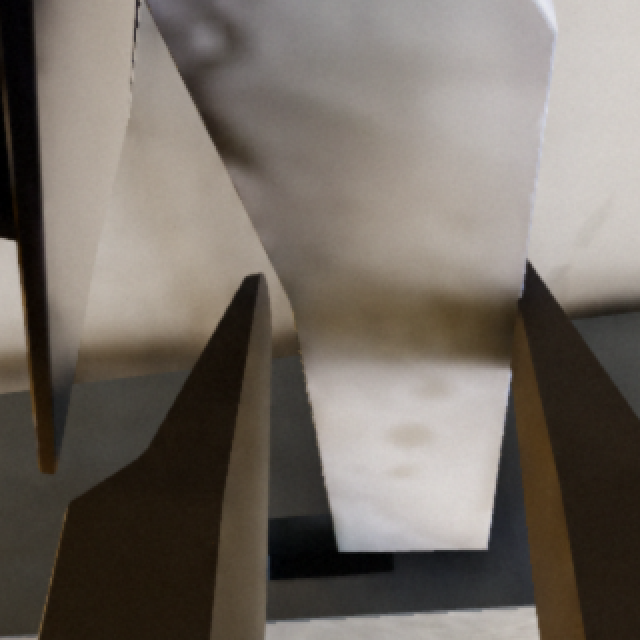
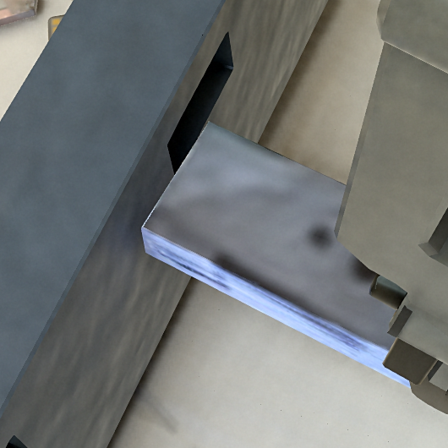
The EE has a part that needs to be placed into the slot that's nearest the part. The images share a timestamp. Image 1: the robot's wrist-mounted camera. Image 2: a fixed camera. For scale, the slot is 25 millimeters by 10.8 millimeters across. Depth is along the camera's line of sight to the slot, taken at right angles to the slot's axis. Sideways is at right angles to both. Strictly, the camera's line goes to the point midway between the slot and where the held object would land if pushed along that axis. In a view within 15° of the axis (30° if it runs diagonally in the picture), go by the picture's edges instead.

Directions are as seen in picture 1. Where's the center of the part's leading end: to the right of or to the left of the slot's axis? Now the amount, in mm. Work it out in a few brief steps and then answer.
Leading end at (410, 526), slot at (315, 545)
Gap along the axis ≈ 2.2 mm
Pushed straight in, it lands at (412, 531)
Its miss has a component of 92.7 px to the right
Scale that way ≈ 6.25 px/mm
Offset = 92.7 / 6.25 = 14.8 mm
=> Right, 14.8 mm
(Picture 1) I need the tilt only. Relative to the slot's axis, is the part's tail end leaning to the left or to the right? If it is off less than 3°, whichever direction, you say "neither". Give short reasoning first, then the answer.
Leading end at (410, 526)
50 mm back along its center line: (389, 326)
If it were straight, that would be at (346, 348)
The difference has a component of 49.6 px to the right
At about 9.3 px/mm, that's 49.6 / 9.3 = 5.3 mm
Its tail end leans asin(5.3 / 50) = 6° that way, so its leading end points to the left
=> Right
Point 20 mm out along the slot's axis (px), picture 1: (283, 494)
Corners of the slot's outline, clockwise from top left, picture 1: (243, 520), (391, 508), (393, 572), (240, 582)
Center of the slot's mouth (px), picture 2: (202, 104)
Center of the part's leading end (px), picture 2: (175, 185)
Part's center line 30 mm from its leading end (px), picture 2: (339, 260)
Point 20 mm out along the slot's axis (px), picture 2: (312, 137)
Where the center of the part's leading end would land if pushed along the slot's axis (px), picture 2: (164, 181)
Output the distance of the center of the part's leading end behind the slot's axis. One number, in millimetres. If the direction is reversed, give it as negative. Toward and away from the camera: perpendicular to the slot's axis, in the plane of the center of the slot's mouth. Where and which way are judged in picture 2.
-6.9
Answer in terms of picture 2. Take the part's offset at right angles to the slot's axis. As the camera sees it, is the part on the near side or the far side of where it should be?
the near side
